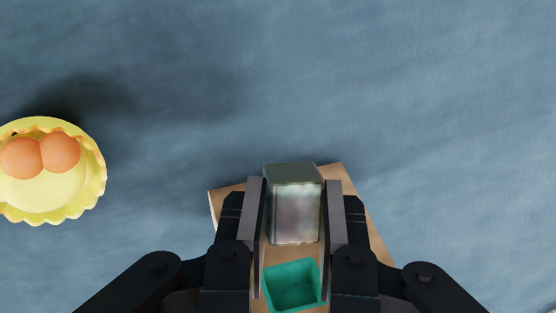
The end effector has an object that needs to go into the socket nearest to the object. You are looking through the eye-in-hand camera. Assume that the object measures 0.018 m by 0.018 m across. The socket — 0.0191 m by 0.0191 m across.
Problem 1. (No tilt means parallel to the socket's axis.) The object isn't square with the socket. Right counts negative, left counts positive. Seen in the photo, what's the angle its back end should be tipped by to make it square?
4°
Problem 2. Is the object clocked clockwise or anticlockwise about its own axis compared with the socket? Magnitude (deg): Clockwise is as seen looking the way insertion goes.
5° clockwise
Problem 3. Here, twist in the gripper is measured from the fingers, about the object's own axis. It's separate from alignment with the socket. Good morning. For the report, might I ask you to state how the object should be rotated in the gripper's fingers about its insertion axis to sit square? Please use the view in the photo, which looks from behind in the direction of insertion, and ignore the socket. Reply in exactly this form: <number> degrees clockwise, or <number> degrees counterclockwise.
12 degrees clockwise
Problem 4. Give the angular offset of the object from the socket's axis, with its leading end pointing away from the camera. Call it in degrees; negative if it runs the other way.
-20
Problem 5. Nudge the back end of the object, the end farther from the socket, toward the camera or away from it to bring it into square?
Toward the camera
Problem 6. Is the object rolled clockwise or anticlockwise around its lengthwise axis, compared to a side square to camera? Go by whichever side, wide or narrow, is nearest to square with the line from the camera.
anticlockwise
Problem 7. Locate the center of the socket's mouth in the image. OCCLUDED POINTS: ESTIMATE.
(293, 285)
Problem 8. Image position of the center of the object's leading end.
(291, 233)
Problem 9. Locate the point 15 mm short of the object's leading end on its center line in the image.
(292, 193)
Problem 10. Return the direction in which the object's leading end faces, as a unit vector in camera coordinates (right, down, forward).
[-0.02, 0.93, 0.36]
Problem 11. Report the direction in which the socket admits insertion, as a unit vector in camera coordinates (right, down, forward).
[0.05, 0.75, 0.66]
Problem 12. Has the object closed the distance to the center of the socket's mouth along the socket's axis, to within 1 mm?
no
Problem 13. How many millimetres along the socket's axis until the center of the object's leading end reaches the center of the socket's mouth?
28.5 mm
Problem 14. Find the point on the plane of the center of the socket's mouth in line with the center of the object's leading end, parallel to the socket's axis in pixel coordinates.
(294, 284)
